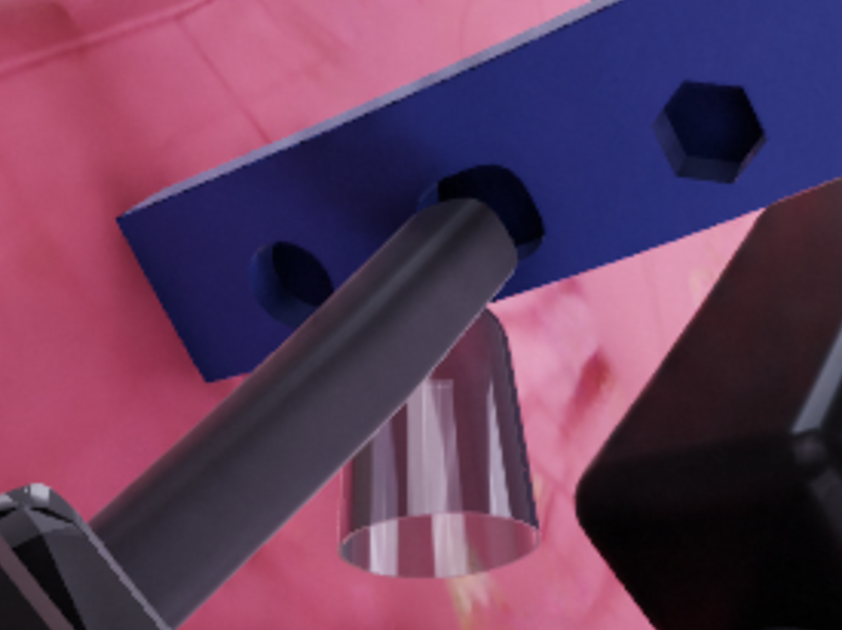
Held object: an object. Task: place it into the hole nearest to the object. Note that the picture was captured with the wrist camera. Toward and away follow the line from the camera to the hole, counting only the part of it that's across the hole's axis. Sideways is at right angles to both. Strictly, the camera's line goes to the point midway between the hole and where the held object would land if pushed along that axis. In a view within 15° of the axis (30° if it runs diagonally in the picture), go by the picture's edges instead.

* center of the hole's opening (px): [479, 221]
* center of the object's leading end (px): [463, 242]
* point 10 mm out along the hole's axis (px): [462, 240]
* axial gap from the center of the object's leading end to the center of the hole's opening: 4 mm
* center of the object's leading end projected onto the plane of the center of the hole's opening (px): [469, 235]
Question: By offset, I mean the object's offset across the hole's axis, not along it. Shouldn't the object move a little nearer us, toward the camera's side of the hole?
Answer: Yes
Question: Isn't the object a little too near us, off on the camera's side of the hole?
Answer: No
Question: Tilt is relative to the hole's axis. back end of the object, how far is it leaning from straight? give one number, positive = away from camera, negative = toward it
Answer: +9°
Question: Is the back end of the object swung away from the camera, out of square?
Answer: Yes
